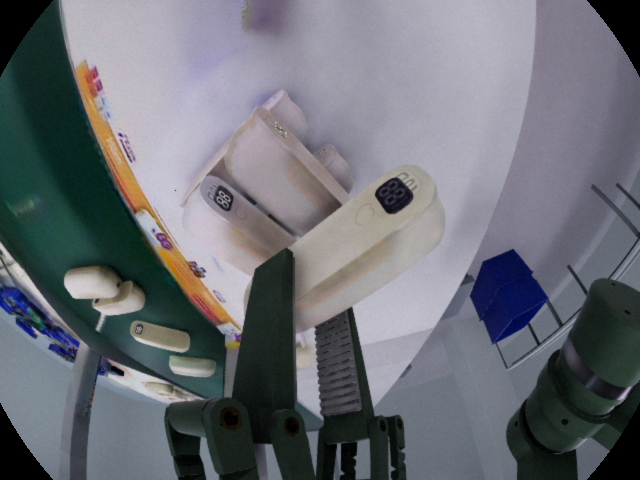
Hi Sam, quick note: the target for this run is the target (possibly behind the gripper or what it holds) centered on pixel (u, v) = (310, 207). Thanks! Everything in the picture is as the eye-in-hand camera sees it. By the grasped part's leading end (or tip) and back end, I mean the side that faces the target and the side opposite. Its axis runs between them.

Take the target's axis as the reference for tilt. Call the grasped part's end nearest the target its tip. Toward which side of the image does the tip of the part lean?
Left
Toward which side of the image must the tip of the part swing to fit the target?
Right
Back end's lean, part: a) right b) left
a
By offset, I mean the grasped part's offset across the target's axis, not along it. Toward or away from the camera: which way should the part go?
Toward the camera
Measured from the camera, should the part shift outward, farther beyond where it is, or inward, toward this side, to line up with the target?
Inward
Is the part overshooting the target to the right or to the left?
right
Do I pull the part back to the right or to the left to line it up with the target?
left
